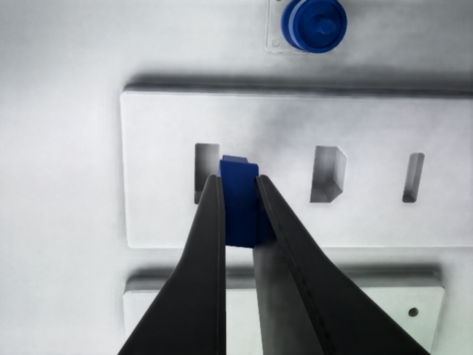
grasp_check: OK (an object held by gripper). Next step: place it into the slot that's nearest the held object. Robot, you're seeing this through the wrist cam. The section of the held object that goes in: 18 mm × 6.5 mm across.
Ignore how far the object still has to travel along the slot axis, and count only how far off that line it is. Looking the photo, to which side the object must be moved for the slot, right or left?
Left

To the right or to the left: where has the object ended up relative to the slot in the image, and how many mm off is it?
To the right, 5.9 mm

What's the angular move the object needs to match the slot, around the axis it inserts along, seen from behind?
7 degrees counterclockwise

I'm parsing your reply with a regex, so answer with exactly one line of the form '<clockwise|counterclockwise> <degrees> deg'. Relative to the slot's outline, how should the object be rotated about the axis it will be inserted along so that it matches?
counterclockwise 7 deg

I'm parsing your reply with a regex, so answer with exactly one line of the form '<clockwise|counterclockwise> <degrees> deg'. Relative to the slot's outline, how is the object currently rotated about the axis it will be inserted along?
clockwise 7 deg

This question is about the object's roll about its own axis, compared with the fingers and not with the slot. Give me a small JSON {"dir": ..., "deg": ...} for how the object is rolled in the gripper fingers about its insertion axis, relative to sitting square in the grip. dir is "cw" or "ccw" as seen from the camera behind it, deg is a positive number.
{"dir": "cw", "deg": 7}

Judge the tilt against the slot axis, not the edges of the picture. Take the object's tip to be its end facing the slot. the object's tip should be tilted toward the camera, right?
yes
